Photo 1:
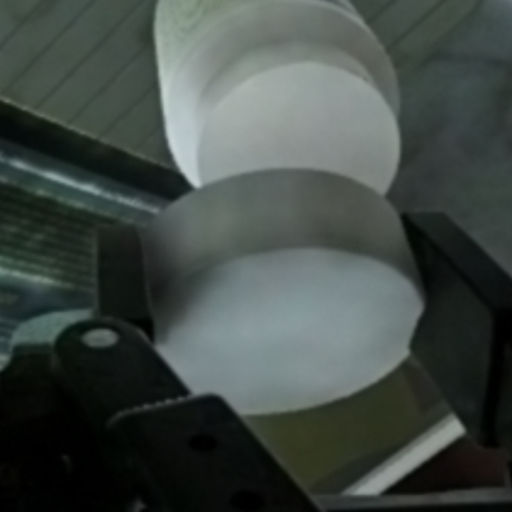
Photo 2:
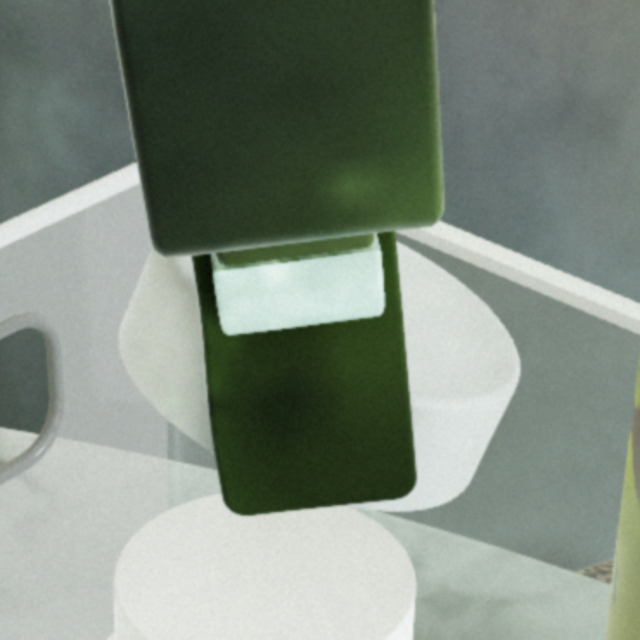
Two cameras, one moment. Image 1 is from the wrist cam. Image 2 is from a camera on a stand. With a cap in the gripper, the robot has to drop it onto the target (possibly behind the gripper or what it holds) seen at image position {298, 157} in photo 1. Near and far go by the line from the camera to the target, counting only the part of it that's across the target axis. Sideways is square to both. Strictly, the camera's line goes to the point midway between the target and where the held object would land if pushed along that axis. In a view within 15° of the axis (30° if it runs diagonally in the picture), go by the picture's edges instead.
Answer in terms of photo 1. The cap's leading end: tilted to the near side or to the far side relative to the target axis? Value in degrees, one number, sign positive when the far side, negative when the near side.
-20

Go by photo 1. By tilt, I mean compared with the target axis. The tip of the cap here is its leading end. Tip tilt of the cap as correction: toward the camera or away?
As correction, the tip should be tilted 20° away from the camera.
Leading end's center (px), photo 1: [264, 262]
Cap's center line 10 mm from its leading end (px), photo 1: [274, 310]
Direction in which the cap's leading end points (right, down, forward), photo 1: [-0.04, -0.70, 0.71]
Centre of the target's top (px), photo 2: [265, 576]
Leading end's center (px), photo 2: [297, 397]
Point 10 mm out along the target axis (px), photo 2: [266, 515]
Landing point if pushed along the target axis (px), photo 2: [290, 629]
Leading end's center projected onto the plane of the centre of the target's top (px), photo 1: [240, 170]

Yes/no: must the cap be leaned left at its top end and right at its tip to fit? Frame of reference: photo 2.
yes

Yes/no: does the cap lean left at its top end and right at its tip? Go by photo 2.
no
